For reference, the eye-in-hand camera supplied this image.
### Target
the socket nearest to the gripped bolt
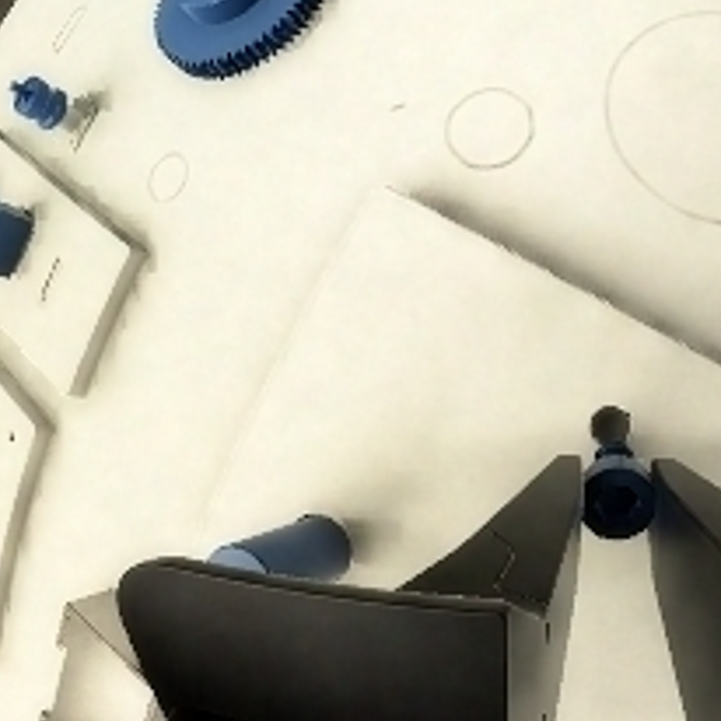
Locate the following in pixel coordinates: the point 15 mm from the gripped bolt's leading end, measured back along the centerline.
(615, 481)
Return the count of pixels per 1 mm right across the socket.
4.7
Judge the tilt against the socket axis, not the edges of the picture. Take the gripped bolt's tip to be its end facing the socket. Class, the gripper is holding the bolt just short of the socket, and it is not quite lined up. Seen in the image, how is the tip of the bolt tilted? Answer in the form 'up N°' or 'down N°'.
up 11°
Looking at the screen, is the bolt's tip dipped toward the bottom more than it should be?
No
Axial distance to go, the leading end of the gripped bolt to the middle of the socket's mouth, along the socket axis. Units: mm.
Hard to tell when looking along the axis: probably 0 to 10 mm. A side view would help.
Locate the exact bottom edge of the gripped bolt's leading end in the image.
(613, 478)
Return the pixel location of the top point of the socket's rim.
(611, 405)
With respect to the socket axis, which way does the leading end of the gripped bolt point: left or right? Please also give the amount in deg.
1° left
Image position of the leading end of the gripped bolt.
(613, 459)
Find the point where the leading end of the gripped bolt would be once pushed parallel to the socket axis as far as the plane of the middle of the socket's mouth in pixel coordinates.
(613, 457)
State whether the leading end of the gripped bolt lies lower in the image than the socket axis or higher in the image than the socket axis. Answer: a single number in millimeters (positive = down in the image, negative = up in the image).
6.6
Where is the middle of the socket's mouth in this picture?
(611, 426)
